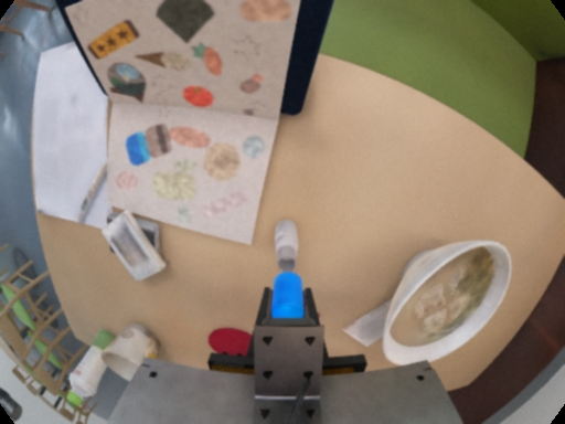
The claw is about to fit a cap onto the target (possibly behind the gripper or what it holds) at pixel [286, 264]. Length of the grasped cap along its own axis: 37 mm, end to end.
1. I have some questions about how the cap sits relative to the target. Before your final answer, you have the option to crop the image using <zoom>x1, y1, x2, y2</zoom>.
<zoom>210, 220, 330, 340</zoom>
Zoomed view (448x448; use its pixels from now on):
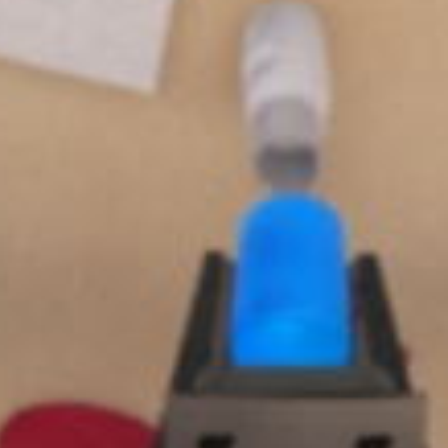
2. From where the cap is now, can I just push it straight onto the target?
No. Swing the cap's back end 3 deg nearer to the camera, pivoting on its leading end. Move the cap 3.3 mm nearer to the camera. Then slide it straight on.
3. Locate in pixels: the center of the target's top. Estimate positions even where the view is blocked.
(287, 165)
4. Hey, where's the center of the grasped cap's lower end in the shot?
(291, 234)
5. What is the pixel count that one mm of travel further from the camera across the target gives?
3.3
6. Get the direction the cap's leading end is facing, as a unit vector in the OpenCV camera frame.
[0.02, -0.39, 0.92]
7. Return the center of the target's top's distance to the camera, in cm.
22.1 cm
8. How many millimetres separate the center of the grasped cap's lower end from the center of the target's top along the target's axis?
24.5 mm
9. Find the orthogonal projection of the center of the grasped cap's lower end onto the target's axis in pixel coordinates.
(288, 223)
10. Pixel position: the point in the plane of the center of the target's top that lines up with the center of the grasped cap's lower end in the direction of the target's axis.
(290, 176)
